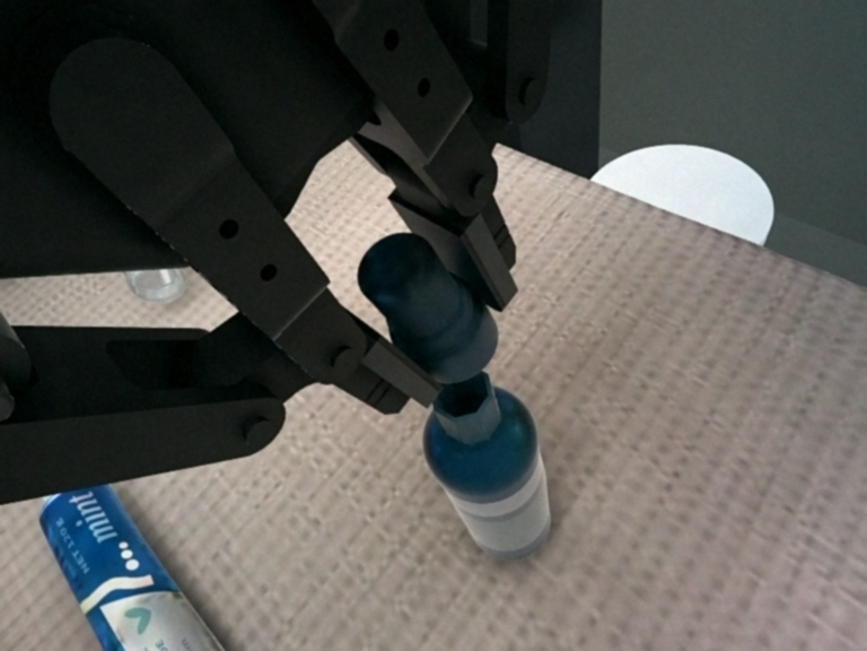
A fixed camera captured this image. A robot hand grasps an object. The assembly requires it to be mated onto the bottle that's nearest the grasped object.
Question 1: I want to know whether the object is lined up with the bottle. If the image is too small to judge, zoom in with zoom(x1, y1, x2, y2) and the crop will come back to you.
zoom(250, 180, 550, 480)
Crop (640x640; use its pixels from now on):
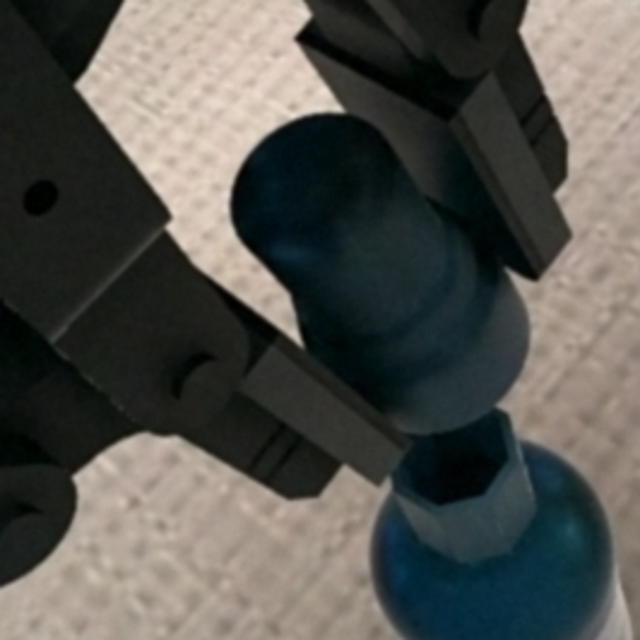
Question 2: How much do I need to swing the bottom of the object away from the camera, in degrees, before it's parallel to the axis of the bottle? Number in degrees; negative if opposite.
-6
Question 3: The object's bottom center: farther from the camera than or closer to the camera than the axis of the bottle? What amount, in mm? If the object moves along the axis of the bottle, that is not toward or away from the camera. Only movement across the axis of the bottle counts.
Farther, 5 mm
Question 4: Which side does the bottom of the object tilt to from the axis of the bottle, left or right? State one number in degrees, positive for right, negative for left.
11
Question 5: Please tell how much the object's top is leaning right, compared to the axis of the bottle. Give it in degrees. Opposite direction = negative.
-11
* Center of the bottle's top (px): (451, 451)
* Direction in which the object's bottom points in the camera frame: [0.36, 0.39, 0.84]
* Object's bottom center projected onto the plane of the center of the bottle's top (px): (461, 413)
